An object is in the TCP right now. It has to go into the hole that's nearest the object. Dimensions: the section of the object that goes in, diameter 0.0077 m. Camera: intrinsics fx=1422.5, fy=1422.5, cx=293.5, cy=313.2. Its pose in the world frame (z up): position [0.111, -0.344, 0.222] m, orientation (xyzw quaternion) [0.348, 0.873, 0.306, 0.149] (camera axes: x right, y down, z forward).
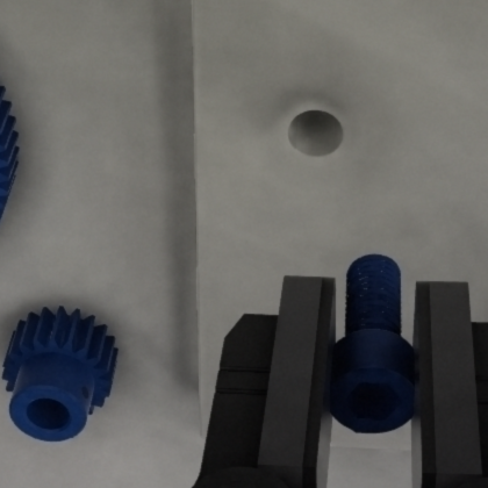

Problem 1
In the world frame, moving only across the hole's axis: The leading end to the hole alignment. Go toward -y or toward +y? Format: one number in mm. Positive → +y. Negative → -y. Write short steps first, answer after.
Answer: Move to the right ≈ -9.8 mm, along [-0.71, 0.71, 0.00]
Move away from the viewer ≈ 2.9 mm, along [0.71, 0.71, 0.00]
y: -9.8 × 0.71 + 2.9 × 0.71 = -4.9 mm
Answer: -4.9
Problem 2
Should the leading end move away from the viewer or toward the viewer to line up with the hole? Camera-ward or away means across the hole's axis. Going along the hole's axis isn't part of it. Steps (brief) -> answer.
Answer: Leading end at [373, 274], hole at [315, 134]
Gap along the axis ≈ 41.1 mm
Pushed straight in, it lands at [374, 121]
Its miss has a component of 15.0 px toward the viewer
Scale that way ≈ 5.11 px/mm
Offset = 15.0 / 5.11 = 2.9 mm
Answer: away
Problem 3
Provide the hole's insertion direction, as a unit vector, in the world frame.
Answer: [0.00, 0.00, -1.00]
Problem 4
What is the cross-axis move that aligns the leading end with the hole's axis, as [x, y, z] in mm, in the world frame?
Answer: [9.0, -4.8, 0.0]
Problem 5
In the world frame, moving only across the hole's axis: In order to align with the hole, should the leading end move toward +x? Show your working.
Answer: Move to the right ≈ -9.8 mm, along [-0.71, 0.71, 0.00]
Move away from the viewer ≈ 2.9 mm, along [0.71, 0.71, 0.00]
x: -9.8 × -0.71 + 2.9 × 0.71 = 9.0 mm
Answer: yes
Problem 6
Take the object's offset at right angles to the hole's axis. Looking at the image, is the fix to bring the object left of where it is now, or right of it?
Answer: The fix is to bring it left.
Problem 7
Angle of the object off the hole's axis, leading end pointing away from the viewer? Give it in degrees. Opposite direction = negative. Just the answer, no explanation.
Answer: -1
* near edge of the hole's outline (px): [315, 111]
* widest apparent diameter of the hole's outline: 54 px
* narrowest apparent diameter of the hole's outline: 45 px
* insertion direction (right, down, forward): [0.05, -0.64, 0.77]
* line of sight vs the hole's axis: 33°
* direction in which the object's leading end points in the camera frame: [0.05, -0.65, 0.76]
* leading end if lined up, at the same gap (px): [305, 287]
